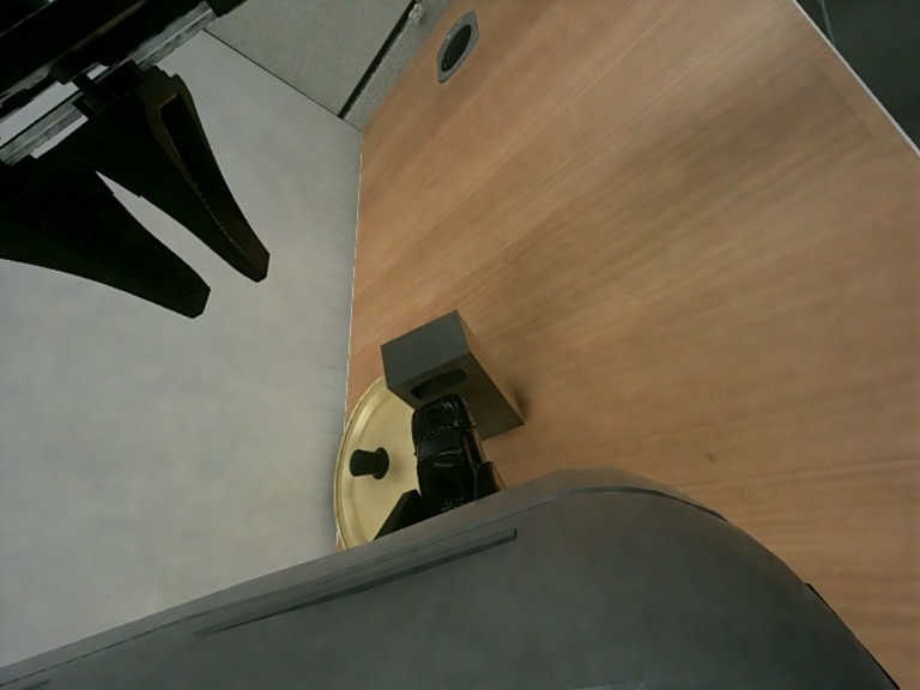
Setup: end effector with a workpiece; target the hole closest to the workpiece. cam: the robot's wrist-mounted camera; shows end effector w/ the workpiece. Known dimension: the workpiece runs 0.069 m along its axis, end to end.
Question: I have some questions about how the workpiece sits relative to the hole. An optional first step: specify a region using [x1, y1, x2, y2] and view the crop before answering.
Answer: [310, 330, 540, 560]
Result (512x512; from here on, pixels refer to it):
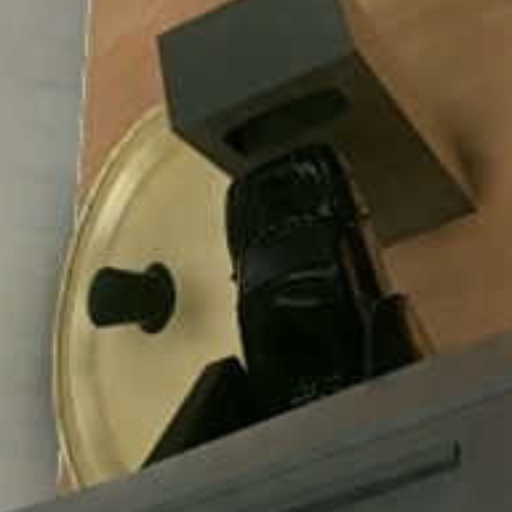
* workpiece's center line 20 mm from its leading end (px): (301, 245)
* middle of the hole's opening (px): (286, 121)
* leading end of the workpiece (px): (279, 159)
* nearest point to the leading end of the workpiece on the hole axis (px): (294, 156)
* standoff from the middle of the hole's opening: 8.9 mm
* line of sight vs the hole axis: 58°
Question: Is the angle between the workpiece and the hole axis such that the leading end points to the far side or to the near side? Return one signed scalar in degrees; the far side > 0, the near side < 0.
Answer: -1
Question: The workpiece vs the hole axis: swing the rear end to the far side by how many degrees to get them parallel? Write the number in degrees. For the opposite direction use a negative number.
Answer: -1
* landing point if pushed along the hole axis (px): (271, 124)
